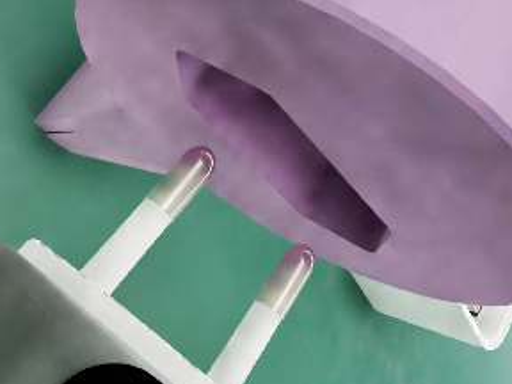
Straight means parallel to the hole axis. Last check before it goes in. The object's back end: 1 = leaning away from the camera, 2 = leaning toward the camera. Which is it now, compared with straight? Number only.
2
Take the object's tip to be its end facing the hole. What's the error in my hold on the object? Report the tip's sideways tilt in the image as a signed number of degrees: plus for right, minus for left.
5°
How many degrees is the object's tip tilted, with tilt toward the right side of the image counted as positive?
5°
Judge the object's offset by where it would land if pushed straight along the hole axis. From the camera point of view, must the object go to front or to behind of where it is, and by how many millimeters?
To front, 8.5 mm
